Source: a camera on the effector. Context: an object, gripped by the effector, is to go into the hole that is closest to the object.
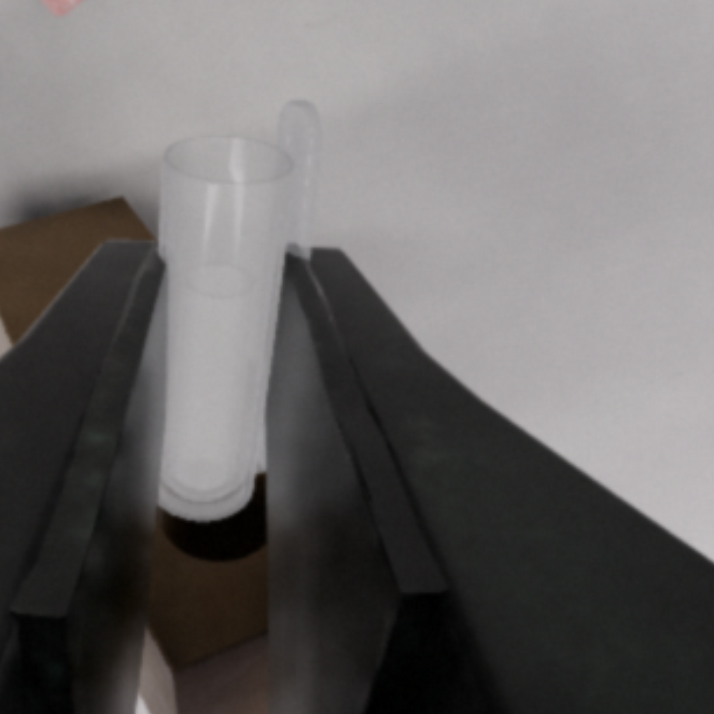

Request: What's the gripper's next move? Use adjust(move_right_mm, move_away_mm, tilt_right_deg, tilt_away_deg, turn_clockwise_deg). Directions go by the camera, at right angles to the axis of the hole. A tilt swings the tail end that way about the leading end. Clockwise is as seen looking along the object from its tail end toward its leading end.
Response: adjust(2.2, 2.0, -5, -8, 0)
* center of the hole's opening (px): x=233, y=505
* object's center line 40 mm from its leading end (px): x=245, y=150
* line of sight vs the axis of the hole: 36°
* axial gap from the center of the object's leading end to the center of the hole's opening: 7.6 mm
